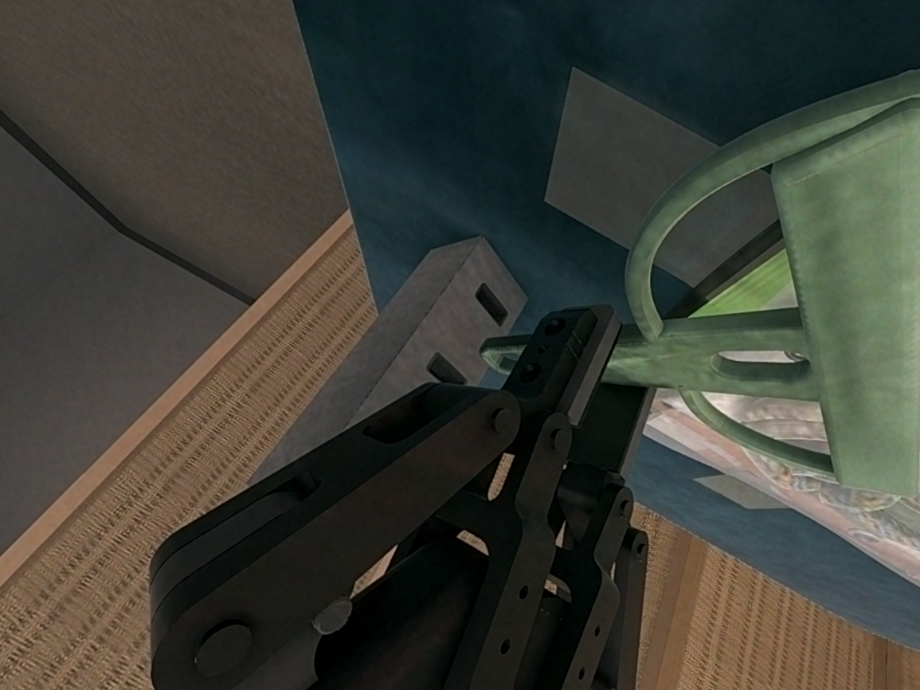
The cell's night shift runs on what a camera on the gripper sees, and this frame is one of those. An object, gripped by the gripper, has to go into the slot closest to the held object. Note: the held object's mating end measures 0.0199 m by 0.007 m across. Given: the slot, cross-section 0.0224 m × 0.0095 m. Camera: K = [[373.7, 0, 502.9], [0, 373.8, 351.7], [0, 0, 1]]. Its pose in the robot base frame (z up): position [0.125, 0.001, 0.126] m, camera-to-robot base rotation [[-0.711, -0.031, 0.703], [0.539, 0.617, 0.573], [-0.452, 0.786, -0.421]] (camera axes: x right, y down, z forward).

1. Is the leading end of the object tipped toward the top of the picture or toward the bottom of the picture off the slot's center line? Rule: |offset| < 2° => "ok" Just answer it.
ok

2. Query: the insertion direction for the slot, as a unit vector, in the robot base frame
[1.00, 0.00, 0.00]

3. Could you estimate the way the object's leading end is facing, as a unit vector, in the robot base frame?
[1.00, 0.02, 0.01]

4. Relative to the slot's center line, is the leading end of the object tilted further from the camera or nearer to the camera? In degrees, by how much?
1° further

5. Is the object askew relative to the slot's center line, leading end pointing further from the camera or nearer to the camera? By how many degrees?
1° further

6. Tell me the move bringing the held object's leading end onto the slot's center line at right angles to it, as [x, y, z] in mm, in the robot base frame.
[0.0, 6.5, 8.5]

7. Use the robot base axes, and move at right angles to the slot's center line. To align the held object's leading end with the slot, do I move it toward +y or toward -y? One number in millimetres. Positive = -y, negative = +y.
-7
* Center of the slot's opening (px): (447, 375)
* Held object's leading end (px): (486, 355)
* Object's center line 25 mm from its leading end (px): (529, 356)
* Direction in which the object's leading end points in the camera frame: [-0.70, -0.01, 0.71]
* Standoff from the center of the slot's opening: 27 mm
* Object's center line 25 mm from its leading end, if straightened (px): (529, 357)
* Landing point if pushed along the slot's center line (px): (448, 353)
